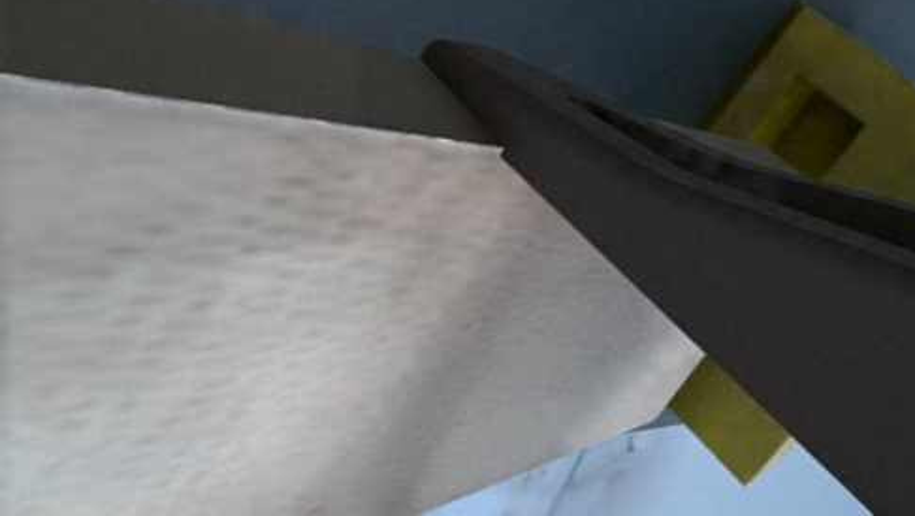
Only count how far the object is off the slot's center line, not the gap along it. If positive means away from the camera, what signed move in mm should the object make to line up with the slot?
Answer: -5 mm
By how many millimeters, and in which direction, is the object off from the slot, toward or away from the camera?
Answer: 5 mm away from the camera
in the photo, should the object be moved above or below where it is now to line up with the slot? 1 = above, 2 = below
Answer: 1
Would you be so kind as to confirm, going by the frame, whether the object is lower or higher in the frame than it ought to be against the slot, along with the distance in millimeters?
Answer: Lower, 15 mm
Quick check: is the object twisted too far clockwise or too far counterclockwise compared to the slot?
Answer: counterclockwise
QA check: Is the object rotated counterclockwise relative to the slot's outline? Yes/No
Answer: Yes
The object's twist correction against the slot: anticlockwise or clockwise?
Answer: The twist correction is clockwise.
